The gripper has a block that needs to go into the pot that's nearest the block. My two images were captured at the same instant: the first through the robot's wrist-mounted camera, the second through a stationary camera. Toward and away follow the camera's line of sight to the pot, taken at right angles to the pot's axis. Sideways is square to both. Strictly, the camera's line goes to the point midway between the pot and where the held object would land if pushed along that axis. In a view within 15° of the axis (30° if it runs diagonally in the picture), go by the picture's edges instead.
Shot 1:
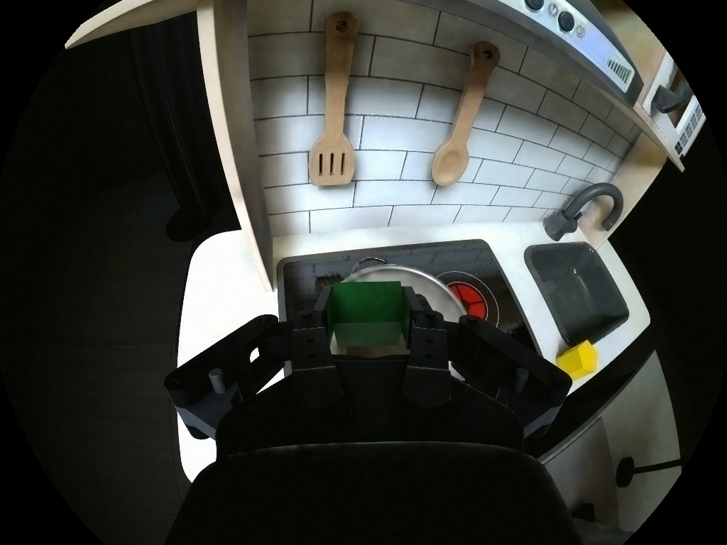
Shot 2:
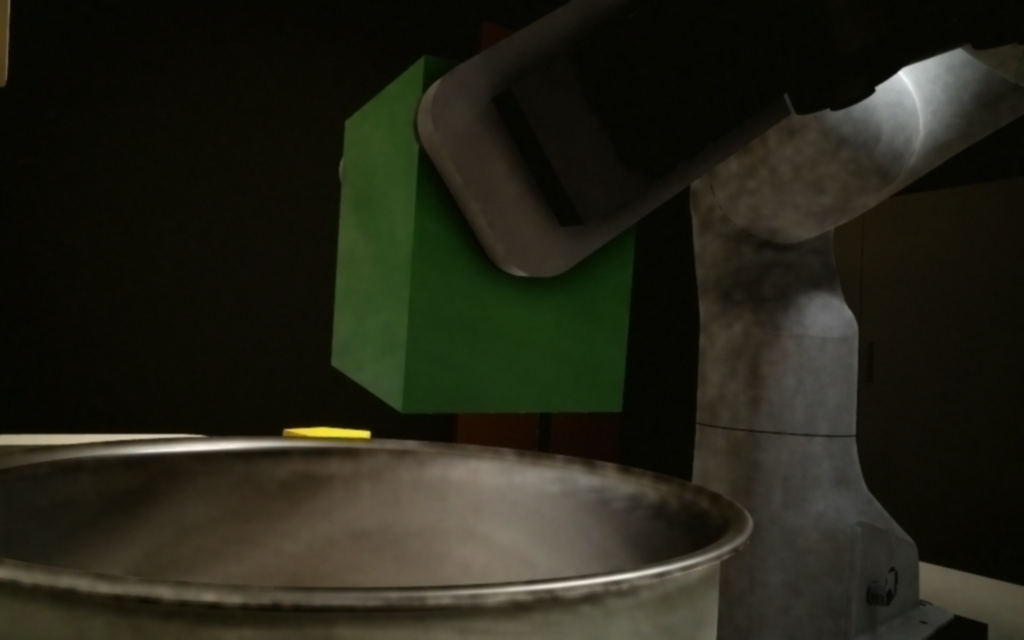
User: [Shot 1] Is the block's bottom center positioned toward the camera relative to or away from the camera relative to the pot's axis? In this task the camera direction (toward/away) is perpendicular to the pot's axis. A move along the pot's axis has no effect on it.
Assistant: Toward
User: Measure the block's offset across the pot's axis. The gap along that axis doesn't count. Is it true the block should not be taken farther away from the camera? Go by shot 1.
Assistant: No
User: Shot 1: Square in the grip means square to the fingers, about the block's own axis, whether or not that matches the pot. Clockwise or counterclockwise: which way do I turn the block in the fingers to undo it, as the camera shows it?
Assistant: clockwise
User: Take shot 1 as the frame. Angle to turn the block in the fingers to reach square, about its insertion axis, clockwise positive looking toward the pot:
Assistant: +2°
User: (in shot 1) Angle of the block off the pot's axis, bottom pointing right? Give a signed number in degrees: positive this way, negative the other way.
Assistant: +6
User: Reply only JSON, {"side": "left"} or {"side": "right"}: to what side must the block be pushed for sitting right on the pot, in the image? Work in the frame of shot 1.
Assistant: {"side": "right"}
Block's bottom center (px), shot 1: (367, 327)
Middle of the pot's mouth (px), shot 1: (401, 329)
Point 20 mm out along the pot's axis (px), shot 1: (408, 318)
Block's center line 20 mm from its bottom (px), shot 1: (367, 314)
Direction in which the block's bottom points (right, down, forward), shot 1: [0.00, 0.60, 0.80]
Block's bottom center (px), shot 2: (458, 385)
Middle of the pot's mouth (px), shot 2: (358, 477)
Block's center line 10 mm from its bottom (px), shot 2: (463, 309)
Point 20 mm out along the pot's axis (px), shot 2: (367, 353)
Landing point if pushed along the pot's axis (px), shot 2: (450, 511)
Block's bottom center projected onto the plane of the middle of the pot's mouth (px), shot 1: (364, 336)
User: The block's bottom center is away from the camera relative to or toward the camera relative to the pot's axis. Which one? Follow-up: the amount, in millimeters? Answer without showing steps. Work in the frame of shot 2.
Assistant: Toward, 25.5 mm
